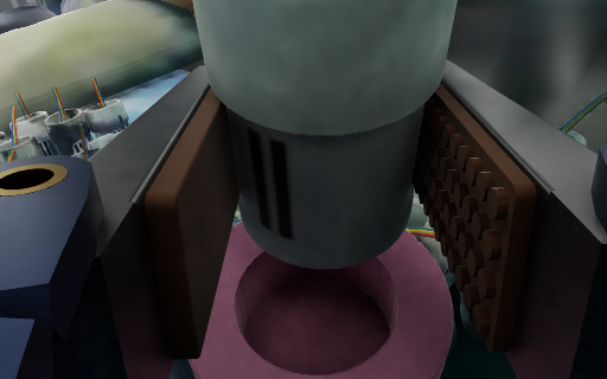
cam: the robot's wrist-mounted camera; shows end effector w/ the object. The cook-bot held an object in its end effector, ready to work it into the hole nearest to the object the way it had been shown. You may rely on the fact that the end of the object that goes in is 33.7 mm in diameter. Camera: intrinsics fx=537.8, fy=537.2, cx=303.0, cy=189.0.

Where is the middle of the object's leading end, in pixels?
(324, 200)
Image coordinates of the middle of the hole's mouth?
(315, 297)
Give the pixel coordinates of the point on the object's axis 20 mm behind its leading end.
(324, 122)
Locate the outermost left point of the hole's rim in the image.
(234, 298)
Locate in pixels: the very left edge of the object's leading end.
(239, 201)
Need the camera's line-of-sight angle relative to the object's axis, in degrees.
41.7
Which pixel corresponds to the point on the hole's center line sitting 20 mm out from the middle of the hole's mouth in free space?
(314, 237)
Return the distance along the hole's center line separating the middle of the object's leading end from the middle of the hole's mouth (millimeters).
19.7
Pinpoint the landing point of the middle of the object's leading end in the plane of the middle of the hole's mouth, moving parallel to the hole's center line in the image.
(324, 260)
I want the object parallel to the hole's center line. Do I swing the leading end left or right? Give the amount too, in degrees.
0.2° left
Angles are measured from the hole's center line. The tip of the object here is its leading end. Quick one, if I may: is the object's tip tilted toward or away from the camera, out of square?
Away
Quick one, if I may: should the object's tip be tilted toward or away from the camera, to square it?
Toward
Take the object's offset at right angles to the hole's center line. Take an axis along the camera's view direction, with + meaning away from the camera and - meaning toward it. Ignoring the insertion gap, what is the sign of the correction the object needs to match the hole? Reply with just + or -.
-
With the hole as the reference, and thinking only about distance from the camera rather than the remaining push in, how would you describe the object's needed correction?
Closer to the camera
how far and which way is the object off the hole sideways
2.0 mm right
